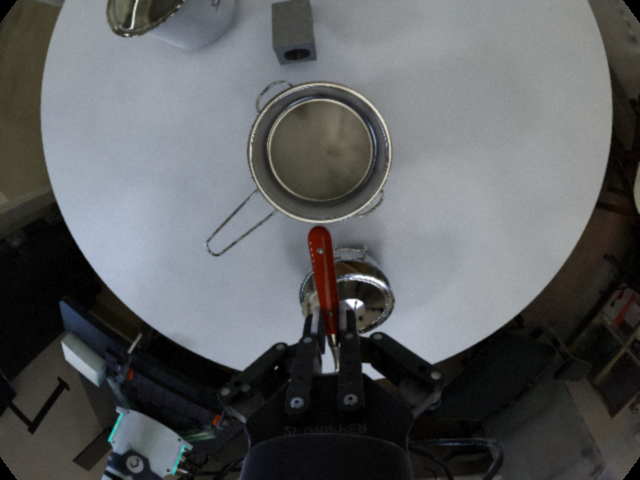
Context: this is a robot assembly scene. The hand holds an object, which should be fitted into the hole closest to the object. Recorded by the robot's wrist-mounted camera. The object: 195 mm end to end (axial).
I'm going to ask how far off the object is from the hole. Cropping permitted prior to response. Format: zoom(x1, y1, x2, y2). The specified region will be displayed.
zoom(110, 0, 470, 360)
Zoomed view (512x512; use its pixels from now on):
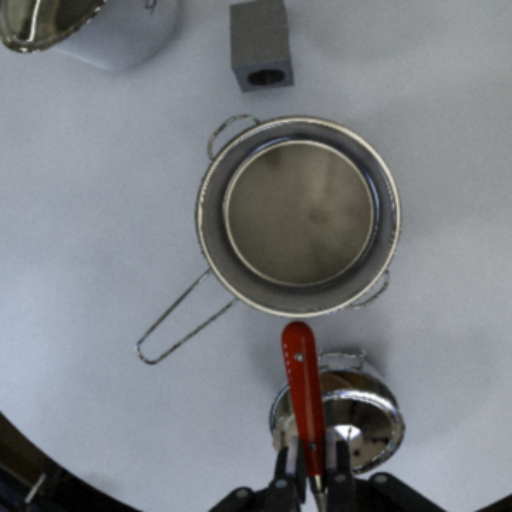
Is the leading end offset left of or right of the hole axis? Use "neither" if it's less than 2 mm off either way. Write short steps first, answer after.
Leading end at [295, 320], hole at [266, 77]
Gap along the axis ≈ 143.0 mm
Pushed straight in, it lands at [273, 75]
Its miss has a component of 7.7 px right
Scale that way ≈ 1.74 px/mm
Offset = 7.7 / 1.74 = 4.4 mm
=> right
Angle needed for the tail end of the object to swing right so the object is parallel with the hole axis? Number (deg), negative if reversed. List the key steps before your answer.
Leading end at [295, 320]
50 mm back along its center line: [309, 412]
If it were straight, that would be at [303, 415]
The difference has a component of 6.0 px right
At about 1.87 px/mm, that's 6.0 / 1.87 = 3.2 mm
Its tail end leans asin(3.2 / 50) = 4° that way, so its leading end points left
=> -4
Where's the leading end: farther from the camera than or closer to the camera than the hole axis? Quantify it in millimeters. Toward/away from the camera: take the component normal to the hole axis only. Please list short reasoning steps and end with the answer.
Leading end at [295, 320], hole at [266, 77]
Gap along the axis ≈ 143.0 mm
Pushed straight in, it lands at [273, 75]
Its miss has a component of 1.9 px closer to the camera
Scale that way ≈ 0.91 px/mm
Offset = 1.9 / 0.91 = 2.1 mm
=> 2.1 mm closer
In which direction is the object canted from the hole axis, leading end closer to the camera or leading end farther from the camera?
closer
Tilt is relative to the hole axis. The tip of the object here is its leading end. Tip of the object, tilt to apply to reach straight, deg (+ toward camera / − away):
-4°
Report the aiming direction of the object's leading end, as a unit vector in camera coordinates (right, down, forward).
[-0.15, -0.97, -0.18]
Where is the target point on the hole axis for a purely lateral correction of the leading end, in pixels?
[286, 321]
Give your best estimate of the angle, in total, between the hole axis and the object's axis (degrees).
6
